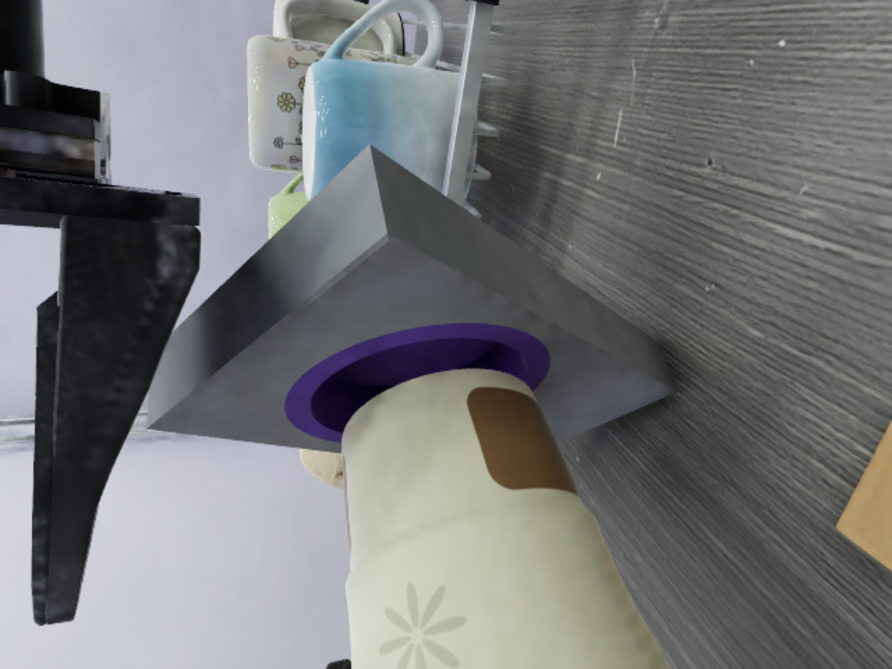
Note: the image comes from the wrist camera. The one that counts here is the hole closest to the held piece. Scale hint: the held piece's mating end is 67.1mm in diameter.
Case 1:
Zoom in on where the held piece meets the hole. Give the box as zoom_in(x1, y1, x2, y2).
zoom_in(90, 189, 570, 669)
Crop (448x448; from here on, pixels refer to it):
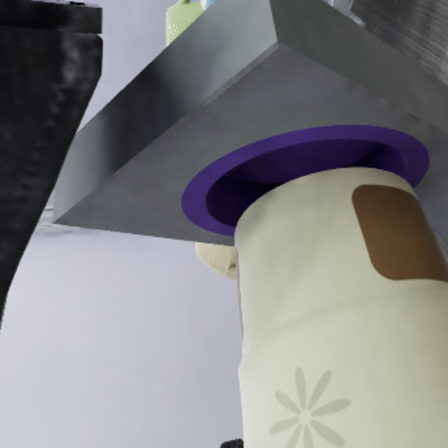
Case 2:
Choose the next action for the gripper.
Swing the held piece's back end 8° farther from the camera, pivoting on its leading end. Move the held piece 4.2 mm left and 6.8 mm closer to the camera. Then slide it straight in.
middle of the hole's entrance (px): (309, 191)
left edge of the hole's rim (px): (209, 213)
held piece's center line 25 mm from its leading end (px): (342, 282)
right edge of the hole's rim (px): (408, 170)
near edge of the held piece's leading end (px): (317, 167)
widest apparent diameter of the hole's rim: 206 px
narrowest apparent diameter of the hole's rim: 83 px
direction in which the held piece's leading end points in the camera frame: [-0.21, -0.77, 0.60]
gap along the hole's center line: 7.6 mm
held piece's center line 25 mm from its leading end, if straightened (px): (341, 285)
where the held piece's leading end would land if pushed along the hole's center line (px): (322, 196)
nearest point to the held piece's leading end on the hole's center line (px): (313, 211)
